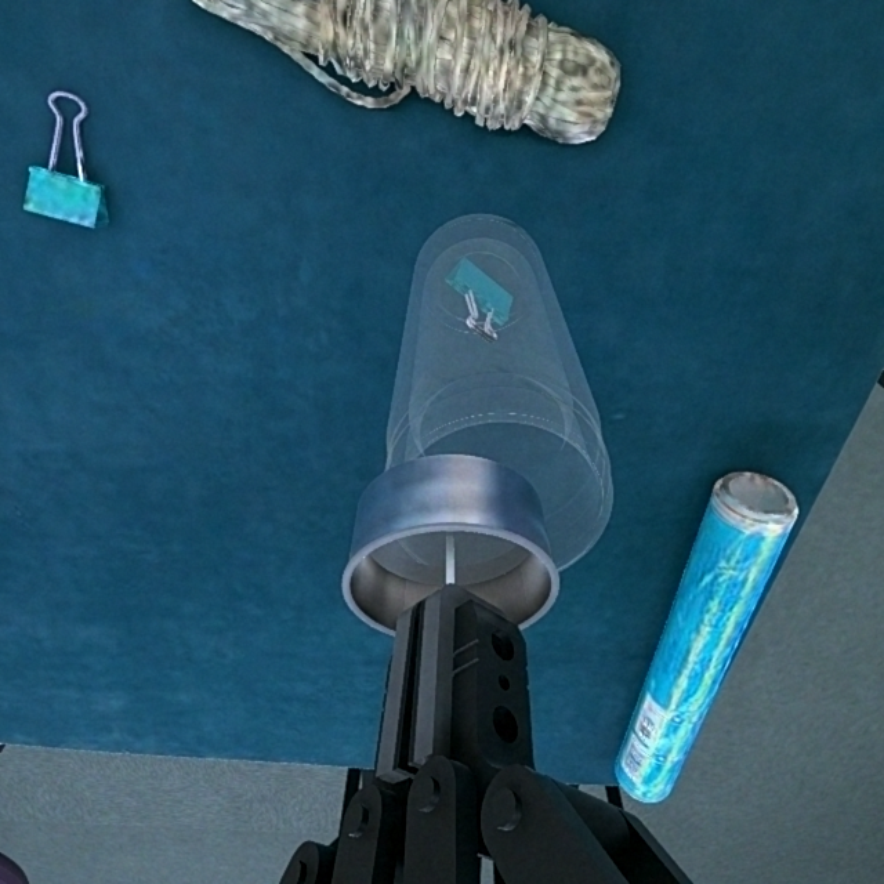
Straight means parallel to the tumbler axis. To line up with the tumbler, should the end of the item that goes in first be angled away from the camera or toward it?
away
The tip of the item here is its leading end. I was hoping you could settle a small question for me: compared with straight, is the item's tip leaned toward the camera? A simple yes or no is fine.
Yes
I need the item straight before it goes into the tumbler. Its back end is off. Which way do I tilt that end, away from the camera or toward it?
Toward the camera.
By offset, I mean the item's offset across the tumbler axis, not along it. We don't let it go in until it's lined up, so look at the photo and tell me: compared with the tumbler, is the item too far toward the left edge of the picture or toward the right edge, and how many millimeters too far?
Toward the left edge, 13 mm
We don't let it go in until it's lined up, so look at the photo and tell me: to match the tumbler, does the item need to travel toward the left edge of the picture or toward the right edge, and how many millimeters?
Toward the right edge, 13 mm
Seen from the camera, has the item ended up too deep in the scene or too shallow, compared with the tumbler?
Too shallow
